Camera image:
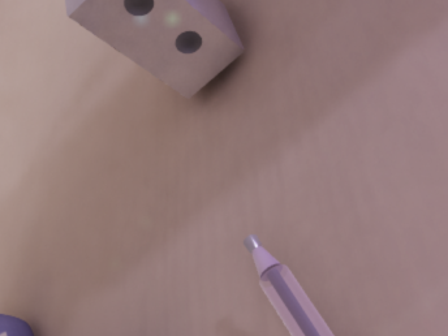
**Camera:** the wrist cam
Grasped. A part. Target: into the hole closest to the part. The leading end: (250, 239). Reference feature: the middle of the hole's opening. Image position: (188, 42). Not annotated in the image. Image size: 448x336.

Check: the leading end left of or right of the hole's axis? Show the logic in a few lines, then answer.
Leading end at (250, 239), hole at (188, 42)
Gap along the axis ≈ 117.6 mm
Pushed straight in, it lands at (180, 36)
Its miss has a component of 6.1 px left
Scale that way ≈ 2.23 px/mm
Offset = 6.1 / 2.23 = 2.7 mm
Answer: left
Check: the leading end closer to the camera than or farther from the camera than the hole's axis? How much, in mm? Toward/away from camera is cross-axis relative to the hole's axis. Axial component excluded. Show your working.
Leading end at (250, 239), hole at (188, 42)
Gap along the axis ≈ 117.6 mm
Pushed straight in, it lands at (180, 36)
Its miss has a component of 7.8 px closer to the camera
Scale that way ≈ 1.86 px/mm
Offset = 7.8 / 1.86 = 4.2 mm
Answer: closer, 4.2 mm
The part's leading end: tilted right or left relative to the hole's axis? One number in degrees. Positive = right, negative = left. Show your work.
Leading end at (250, 239)
30 mm back along its center line: (296, 310)
If it were straight, that would be at (277, 318)
The difference has a component of 20.6 px right
At about 3.4 px/mm, that's 20.6 / 3.4 = 6.1 mm
Its back end leans asin(6.1 / 30) = 12° that way, so its leading end points left
Answer: -12
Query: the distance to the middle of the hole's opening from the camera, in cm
28.5 cm
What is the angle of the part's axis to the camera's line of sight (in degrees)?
57 degrees
